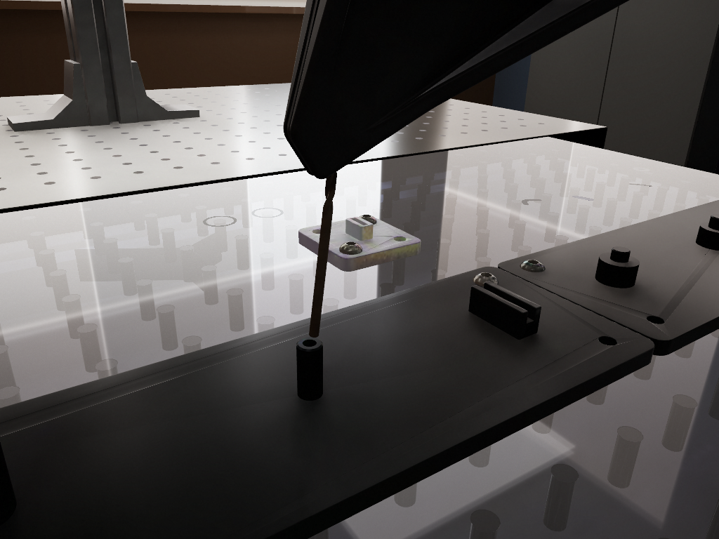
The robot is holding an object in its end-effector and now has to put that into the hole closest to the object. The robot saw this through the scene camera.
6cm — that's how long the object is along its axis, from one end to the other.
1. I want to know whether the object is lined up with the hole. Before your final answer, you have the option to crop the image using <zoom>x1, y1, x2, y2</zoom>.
<zoom>240, 230, 460, 450</zoom>
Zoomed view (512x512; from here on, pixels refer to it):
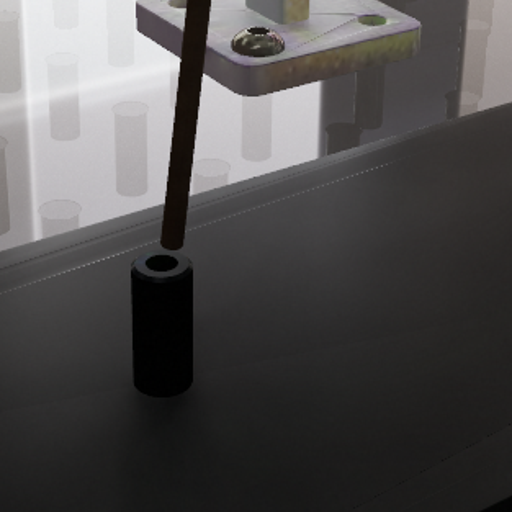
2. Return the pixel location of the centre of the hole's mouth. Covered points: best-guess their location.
(161, 263)
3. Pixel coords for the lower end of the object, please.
(171, 246)
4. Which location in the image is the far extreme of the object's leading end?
(171, 241)
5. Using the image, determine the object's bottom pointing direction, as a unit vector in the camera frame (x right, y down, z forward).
[-0.13, 0.95, 0.28]
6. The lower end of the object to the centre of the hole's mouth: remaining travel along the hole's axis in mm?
4.9 mm
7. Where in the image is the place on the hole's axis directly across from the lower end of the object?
(161, 222)
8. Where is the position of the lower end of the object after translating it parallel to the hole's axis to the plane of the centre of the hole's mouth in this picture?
(171, 288)
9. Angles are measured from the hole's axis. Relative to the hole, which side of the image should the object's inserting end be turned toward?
Right
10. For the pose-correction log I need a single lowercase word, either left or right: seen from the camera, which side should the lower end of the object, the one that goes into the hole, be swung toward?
right
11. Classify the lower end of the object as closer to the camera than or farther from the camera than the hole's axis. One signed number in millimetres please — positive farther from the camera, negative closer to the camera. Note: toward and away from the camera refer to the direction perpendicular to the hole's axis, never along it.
-5.0
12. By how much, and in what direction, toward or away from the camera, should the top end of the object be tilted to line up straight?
6.7° toward the camera
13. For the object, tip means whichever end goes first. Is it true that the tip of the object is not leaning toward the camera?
No
